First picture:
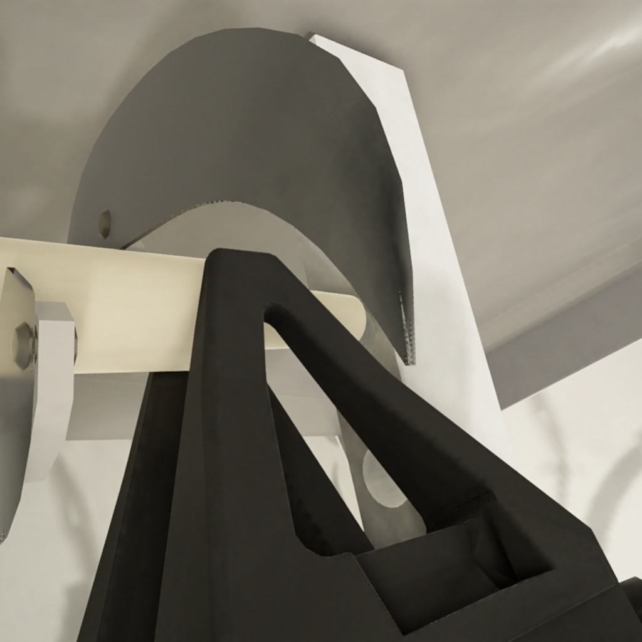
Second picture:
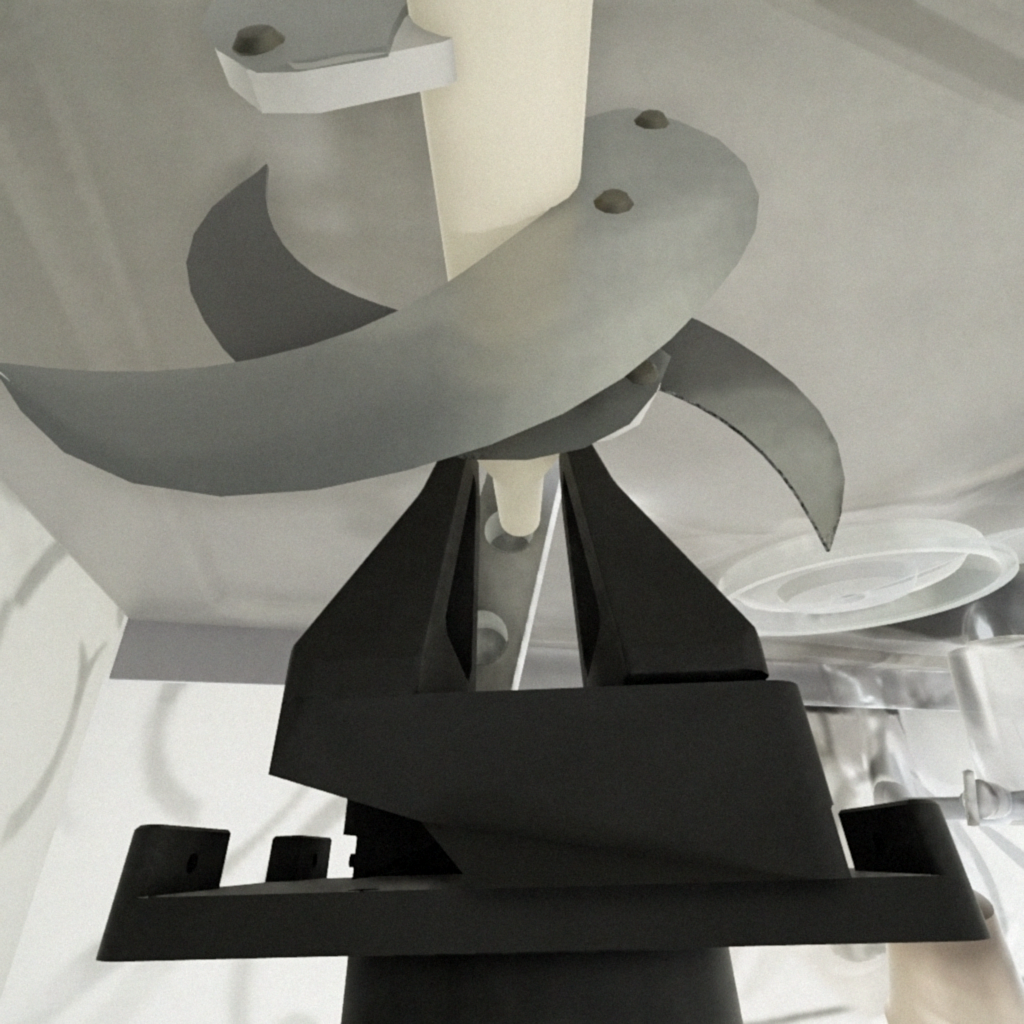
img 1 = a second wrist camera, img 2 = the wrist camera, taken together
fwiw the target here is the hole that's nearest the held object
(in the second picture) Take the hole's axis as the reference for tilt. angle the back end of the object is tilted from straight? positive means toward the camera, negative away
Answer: -4.0°
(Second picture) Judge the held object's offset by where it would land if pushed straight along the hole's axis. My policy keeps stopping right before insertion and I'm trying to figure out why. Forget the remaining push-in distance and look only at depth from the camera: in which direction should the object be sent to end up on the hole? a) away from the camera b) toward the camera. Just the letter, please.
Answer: b
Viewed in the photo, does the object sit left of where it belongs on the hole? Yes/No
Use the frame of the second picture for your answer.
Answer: No
